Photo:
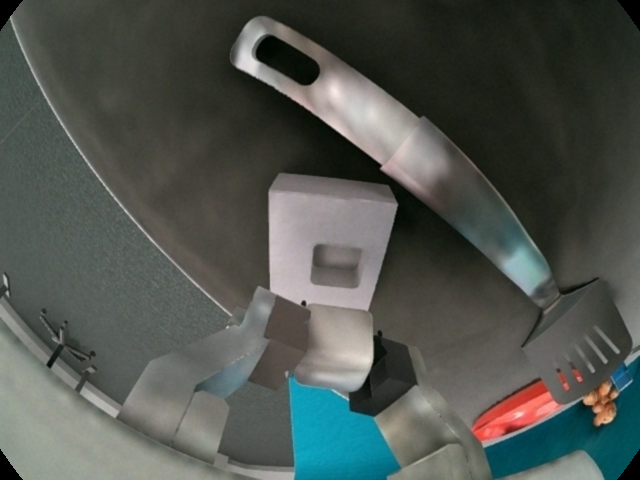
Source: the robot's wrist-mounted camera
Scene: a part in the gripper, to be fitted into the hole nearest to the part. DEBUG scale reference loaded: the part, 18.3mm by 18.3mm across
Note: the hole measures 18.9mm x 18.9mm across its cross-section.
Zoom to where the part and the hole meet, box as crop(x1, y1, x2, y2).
crop(200, 210, 420, 430)
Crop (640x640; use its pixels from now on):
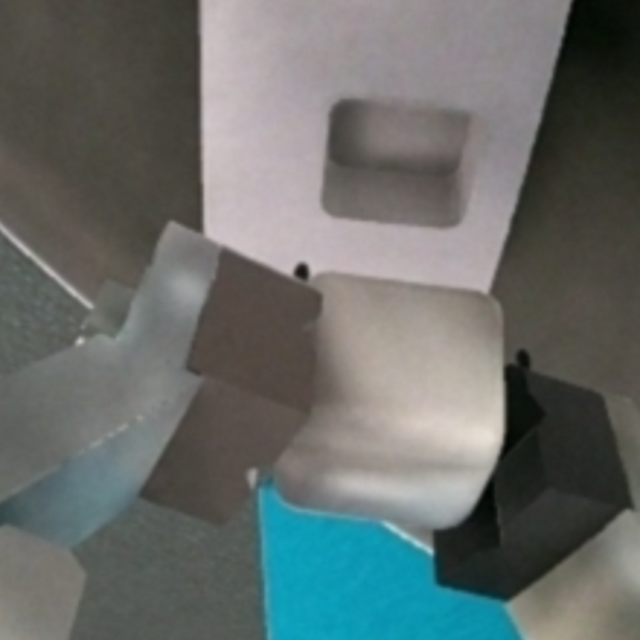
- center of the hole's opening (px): (400, 167)
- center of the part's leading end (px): (395, 325)
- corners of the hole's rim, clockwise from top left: (329, 95), (490, 112), (462, 230), (318, 216)
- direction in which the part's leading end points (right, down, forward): [0.12, -0.55, 0.82]
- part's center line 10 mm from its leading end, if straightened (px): (393, 410)

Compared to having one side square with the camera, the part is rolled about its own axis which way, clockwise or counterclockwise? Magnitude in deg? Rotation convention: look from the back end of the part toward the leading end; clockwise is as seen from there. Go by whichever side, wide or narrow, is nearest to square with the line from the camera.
3° clockwise

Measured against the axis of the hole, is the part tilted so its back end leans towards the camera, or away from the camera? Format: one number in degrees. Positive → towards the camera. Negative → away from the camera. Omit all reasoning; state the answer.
-1

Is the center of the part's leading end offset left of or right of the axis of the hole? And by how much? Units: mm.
0 mm

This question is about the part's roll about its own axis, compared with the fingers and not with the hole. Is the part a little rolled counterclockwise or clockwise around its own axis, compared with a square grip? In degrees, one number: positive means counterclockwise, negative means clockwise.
+21
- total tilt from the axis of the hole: 4°
